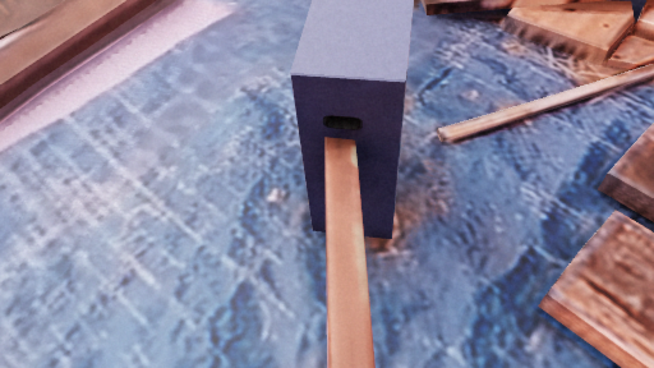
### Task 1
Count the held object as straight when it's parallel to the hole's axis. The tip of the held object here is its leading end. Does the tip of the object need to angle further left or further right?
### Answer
Further right
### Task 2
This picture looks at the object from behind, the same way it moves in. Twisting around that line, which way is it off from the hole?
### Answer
Clockwise.
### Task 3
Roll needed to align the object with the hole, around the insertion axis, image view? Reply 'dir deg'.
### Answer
ccw 12
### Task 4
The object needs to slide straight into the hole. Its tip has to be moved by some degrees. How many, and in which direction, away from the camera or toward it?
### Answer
5 degrees, toward the camera.
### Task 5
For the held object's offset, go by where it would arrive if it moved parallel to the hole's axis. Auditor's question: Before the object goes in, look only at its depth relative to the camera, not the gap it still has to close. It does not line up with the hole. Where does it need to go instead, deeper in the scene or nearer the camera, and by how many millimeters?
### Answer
Nearer the camera, 6.0 mm
